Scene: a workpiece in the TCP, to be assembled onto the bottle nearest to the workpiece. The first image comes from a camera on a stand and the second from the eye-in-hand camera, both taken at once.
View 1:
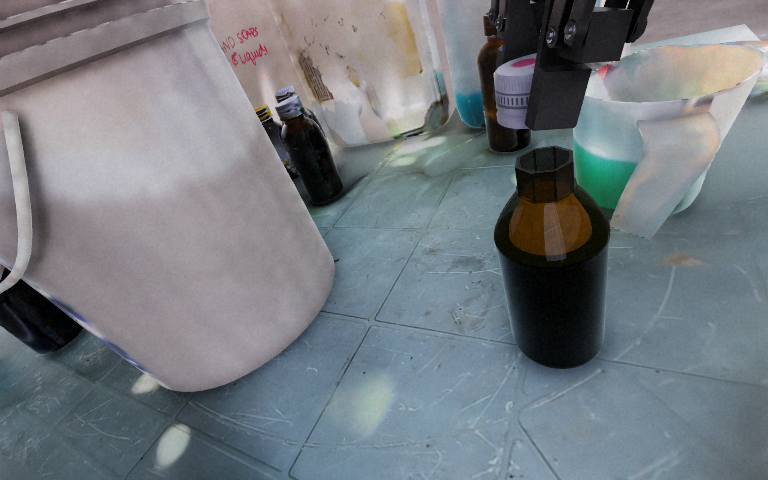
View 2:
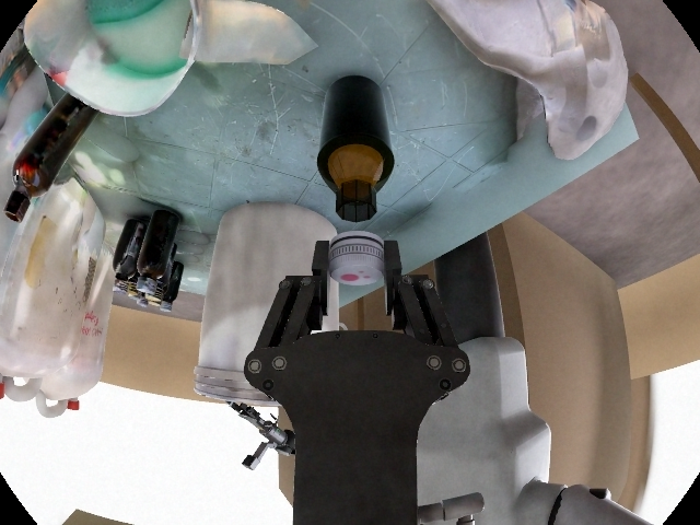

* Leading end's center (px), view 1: (536, 113)
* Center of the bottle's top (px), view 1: (543, 158)
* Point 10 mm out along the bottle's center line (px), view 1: (542, 136)
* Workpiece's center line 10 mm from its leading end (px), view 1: (535, 86)
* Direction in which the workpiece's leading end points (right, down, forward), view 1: [0.27, 0.79, 0.56]
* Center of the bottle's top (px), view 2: (356, 211)
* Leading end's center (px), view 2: (356, 244)
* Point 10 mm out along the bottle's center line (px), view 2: (356, 226)
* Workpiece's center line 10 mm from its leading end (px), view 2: (356, 261)
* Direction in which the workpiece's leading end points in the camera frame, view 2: [0.01, -0.90, 0.43]
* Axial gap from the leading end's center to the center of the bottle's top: 20 mm
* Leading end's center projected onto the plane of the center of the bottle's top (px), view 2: (356, 213)
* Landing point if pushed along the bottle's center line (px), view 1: (540, 160)
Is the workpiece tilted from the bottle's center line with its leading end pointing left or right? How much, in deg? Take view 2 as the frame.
1 deg right
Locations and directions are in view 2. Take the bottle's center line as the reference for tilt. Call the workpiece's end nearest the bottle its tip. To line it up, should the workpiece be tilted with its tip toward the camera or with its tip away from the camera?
Tilt it 2° with its tip toward the camera.
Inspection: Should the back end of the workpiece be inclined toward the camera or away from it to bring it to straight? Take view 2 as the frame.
The back end should be inclined 2° away from the camera.
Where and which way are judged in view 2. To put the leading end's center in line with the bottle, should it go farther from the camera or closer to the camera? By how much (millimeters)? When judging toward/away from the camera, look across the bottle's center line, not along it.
2 mm closer
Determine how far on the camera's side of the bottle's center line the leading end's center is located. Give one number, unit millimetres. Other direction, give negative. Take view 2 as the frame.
-2
